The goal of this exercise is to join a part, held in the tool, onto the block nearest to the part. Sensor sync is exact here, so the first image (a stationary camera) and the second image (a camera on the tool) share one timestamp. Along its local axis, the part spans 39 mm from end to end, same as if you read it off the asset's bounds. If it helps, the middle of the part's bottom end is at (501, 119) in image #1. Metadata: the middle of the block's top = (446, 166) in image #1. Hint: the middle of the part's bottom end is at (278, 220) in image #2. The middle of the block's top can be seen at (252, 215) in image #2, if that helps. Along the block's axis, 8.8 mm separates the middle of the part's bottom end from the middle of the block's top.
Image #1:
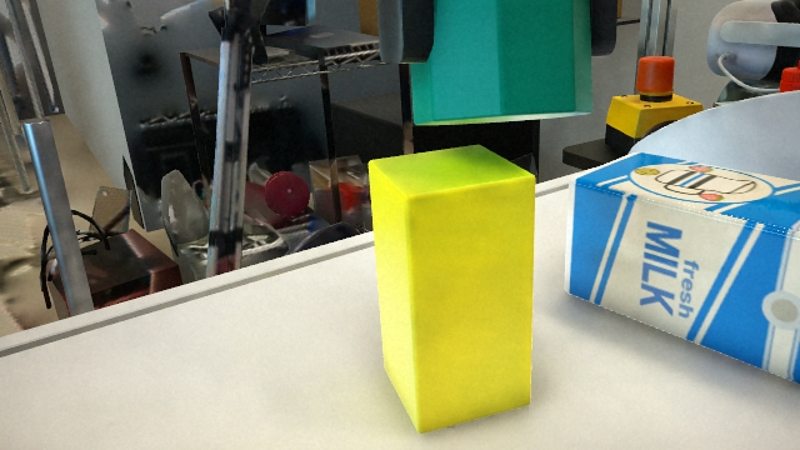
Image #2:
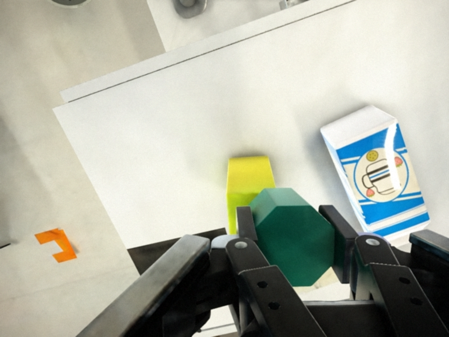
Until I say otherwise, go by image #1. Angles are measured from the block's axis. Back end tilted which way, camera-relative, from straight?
Away from the camera.
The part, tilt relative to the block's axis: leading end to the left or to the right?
Right
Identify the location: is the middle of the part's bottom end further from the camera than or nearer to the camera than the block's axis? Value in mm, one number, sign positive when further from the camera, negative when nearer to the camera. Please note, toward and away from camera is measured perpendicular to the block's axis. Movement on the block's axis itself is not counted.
7
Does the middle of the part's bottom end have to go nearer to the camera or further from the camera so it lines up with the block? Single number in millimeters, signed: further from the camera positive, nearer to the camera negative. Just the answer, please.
-7
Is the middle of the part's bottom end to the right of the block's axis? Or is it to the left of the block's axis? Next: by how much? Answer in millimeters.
Right, 13 mm
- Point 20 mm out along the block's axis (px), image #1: (443, 77)
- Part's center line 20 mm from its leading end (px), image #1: (498, 29)
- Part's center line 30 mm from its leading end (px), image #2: (289, 239)
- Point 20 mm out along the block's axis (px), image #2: (254, 234)
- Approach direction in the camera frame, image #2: [0.04, -0.39, 0.92]
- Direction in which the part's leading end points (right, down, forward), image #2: [-0.02, -0.14, 0.99]
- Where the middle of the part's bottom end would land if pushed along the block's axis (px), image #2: (276, 212)
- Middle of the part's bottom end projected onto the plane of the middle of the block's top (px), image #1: (501, 157)
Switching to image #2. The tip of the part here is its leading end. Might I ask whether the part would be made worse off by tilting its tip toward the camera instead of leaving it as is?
No
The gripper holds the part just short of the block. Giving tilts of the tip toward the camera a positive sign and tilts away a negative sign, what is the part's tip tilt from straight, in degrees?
-14°
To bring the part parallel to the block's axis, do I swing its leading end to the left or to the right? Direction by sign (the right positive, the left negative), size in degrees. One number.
6
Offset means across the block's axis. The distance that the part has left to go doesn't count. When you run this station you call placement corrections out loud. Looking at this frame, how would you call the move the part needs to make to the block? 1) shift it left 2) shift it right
1
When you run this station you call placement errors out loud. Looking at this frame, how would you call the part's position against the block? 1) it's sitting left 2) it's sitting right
2
